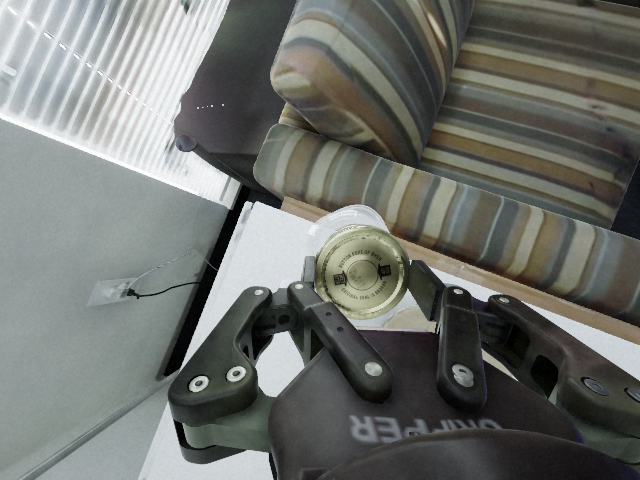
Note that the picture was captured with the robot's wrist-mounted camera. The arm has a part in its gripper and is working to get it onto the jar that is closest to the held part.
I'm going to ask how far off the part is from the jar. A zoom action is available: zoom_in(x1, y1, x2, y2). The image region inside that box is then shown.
zoom_in(260, 180, 440, 360)
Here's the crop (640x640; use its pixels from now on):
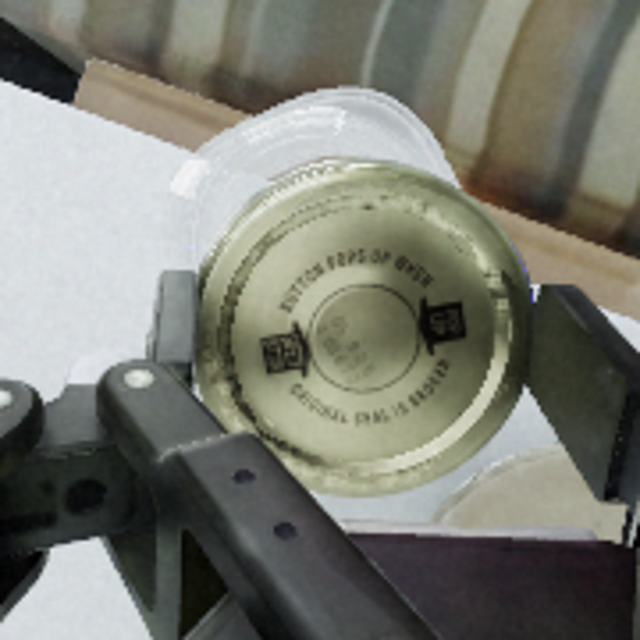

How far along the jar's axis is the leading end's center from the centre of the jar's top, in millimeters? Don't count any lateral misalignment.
Can't tell exactly when looking along the axis: about 4 to 24 mm. A look from the side would help.

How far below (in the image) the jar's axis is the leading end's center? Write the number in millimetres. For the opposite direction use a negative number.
+17

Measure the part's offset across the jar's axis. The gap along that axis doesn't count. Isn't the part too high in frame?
No

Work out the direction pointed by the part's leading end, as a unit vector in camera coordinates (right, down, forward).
[-0.01, -0.18, 0.98]

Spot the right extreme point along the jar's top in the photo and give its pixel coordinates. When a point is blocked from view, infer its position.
(447, 240)

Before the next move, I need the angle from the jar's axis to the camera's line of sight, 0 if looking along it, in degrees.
3°

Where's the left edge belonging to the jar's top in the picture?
(184, 241)

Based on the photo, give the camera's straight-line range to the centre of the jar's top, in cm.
19.2 cm

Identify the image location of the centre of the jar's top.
(312, 241)

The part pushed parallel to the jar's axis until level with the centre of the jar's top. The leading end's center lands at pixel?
(355, 319)

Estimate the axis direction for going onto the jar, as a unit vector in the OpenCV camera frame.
[0.16, 0.07, 0.99]

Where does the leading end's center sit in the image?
(355, 323)

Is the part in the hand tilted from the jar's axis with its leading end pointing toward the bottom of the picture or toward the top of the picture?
Up

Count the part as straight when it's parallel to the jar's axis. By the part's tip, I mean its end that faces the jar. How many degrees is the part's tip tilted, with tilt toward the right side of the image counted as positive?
-9°

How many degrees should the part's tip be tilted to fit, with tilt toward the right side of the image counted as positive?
9°

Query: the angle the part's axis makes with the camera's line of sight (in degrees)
20°

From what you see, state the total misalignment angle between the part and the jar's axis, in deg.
17°
